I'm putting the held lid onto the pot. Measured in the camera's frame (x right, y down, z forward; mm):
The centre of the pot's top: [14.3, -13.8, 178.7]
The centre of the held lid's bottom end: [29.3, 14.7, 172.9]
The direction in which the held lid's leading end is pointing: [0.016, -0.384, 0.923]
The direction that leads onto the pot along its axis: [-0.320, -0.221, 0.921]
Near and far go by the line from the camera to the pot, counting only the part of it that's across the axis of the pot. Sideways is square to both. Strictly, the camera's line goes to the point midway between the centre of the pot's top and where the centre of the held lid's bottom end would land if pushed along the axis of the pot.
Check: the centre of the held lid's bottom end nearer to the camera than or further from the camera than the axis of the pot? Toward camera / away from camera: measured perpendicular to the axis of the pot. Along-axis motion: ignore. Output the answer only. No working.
Further
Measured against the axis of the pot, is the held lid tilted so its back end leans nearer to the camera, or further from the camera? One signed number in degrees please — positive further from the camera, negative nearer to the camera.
-13
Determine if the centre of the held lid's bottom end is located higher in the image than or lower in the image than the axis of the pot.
Lower
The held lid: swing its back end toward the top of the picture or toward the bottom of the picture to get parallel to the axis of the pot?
Up
